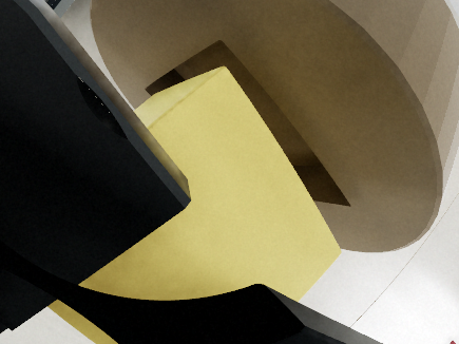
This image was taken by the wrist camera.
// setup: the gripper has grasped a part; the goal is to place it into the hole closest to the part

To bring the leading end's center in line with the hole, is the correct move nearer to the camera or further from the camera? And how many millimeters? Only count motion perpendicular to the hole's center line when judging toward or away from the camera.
further, 3.0 mm
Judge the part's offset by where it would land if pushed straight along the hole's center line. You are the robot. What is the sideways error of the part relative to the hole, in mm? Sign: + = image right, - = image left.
+4.9 mm
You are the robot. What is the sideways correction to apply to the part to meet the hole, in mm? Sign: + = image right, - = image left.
-4.9 mm
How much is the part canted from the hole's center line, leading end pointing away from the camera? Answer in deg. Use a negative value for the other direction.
-3
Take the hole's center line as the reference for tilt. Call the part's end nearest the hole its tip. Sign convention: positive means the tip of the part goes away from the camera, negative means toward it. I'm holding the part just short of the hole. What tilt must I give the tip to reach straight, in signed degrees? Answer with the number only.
3
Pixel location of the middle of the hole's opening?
(236, 138)
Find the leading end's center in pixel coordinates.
(239, 160)
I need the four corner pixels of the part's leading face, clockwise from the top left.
(155, 92), (225, 63), (344, 252), (244, 207)
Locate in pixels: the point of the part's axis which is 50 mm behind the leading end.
(119, 272)
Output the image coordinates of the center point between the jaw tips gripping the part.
(167, 225)
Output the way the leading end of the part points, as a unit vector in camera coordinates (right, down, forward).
[0.72, -0.68, 0.16]
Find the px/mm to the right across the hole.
3.1
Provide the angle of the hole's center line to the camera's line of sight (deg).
66 degrees
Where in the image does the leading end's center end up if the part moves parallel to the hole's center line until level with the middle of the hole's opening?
(251, 144)
